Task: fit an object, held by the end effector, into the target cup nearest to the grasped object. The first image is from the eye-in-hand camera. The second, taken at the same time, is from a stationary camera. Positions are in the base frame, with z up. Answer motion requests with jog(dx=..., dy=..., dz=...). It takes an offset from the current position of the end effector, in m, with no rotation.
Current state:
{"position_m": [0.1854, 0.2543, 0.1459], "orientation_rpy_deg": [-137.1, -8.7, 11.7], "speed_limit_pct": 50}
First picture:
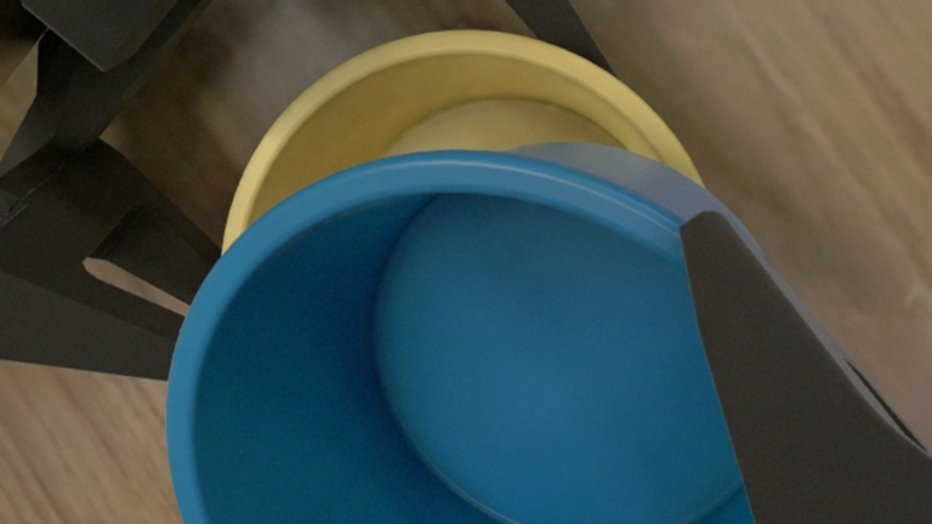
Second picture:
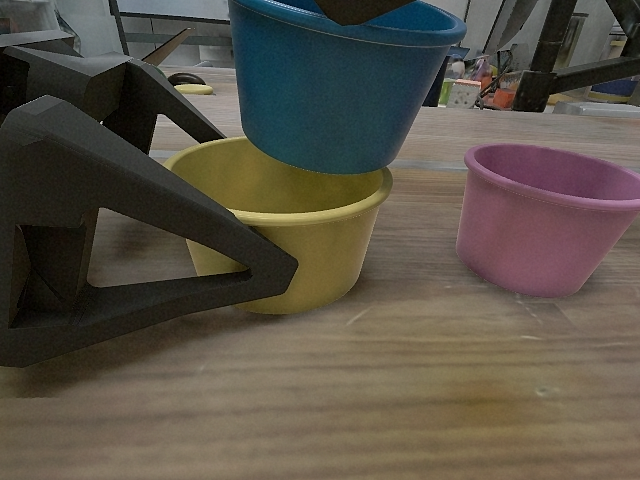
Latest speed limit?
50%
